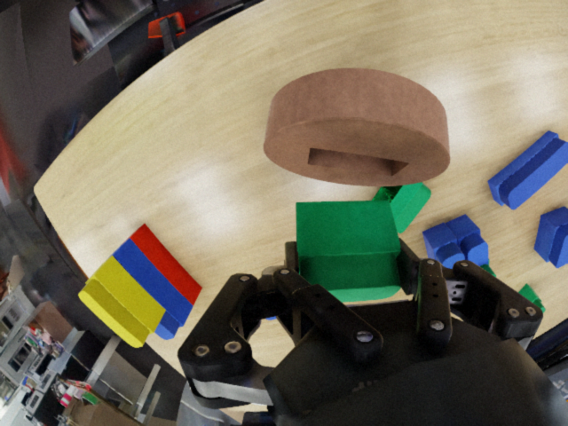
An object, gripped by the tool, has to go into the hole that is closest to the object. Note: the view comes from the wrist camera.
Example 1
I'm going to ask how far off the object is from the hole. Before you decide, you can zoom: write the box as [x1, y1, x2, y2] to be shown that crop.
[270, 140, 480, 350]
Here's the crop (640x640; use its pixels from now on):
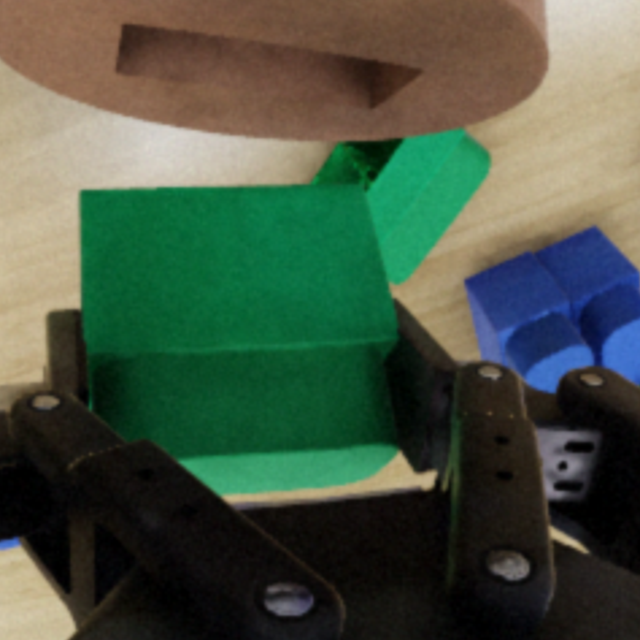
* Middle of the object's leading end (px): (216, 226)
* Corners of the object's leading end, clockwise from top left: (78, 188), (364, 182), (329, 258), (79, 265)

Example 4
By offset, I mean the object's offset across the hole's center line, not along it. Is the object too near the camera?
No

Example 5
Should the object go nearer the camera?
Yes

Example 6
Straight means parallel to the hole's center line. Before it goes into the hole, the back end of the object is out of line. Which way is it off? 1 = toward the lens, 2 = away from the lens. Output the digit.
1

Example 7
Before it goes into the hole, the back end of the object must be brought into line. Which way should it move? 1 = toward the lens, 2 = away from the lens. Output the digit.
2

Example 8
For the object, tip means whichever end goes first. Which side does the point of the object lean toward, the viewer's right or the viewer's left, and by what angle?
The viewer's left, 12°
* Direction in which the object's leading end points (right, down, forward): [0.00, -0.83, 0.56]
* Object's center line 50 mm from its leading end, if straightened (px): (190, 445)
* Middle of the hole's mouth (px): (262, 70)
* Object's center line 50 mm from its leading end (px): (242, 436)
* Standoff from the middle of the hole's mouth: 35 mm
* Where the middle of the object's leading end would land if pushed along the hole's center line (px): (229, 80)

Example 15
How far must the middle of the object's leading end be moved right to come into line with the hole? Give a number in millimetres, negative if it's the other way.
8
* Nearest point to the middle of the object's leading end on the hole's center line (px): (251, 224)
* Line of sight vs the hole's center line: 71°
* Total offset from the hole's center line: 12 mm
